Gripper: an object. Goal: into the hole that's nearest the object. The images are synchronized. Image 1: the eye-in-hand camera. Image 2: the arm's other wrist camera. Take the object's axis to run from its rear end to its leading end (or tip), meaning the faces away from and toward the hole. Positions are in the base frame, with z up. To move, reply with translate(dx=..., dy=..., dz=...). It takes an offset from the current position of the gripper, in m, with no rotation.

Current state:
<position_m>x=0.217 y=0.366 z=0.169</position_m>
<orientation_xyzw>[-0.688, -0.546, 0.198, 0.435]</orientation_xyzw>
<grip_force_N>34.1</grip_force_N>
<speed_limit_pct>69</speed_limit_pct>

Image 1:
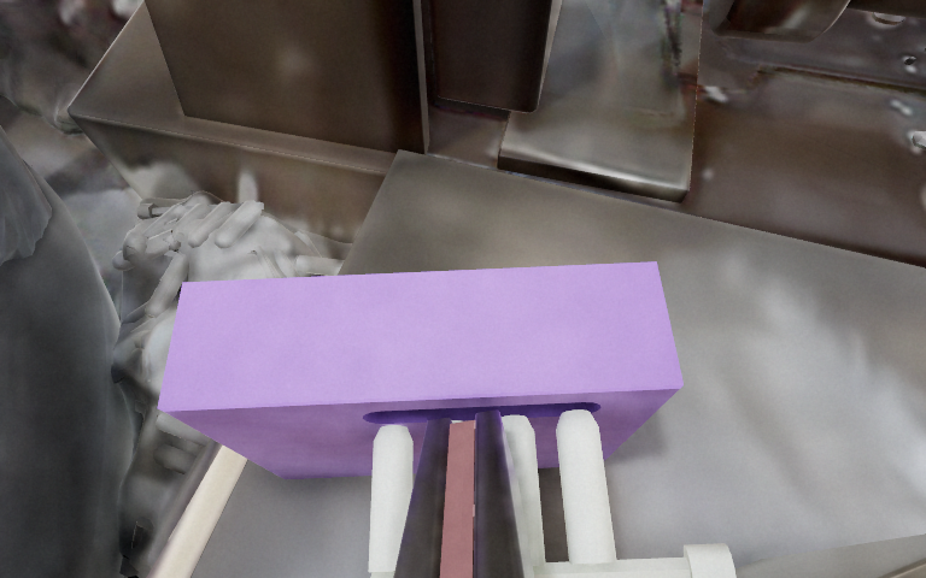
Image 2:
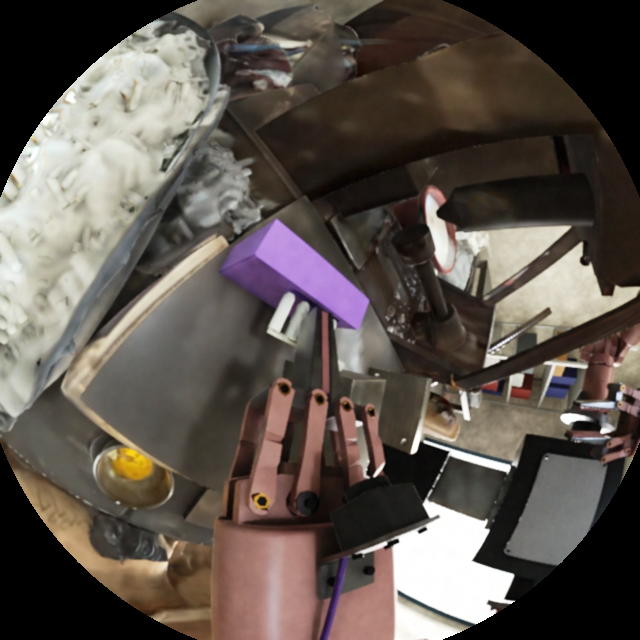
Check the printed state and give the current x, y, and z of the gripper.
x=0.217 y=0.366 z=0.169

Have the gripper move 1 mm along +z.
translate(dx=0.000, dy=0.000, dz=0.001)

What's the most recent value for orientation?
[-0.688, -0.546, 0.198, 0.435]
